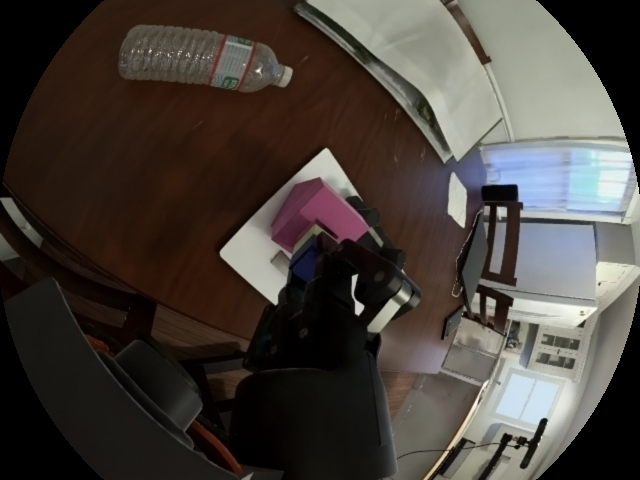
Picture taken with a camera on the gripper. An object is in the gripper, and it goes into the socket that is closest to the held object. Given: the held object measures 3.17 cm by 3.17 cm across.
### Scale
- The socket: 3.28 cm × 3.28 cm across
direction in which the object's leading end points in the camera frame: [0.06, -0.49, 0.87]
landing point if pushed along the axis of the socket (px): [316, 238]
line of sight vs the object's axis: 31°
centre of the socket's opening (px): [316, 238]
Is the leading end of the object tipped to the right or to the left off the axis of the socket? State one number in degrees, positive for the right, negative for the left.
10
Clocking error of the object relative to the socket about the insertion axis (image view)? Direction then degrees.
CCW 4 deg
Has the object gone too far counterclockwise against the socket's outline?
Yes
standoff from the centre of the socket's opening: 10 mm
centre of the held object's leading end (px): [317, 244]
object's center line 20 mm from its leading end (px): [316, 255]
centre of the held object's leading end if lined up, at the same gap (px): [317, 243]
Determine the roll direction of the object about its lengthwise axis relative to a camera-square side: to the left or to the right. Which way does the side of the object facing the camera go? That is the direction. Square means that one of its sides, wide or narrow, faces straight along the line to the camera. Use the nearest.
right
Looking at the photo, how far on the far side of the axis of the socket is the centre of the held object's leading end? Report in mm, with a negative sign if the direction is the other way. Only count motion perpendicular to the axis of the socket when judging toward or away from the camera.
0
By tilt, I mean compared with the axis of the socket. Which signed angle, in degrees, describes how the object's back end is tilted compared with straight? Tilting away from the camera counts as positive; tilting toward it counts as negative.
-3°
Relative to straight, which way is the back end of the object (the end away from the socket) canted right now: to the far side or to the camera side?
Camera side
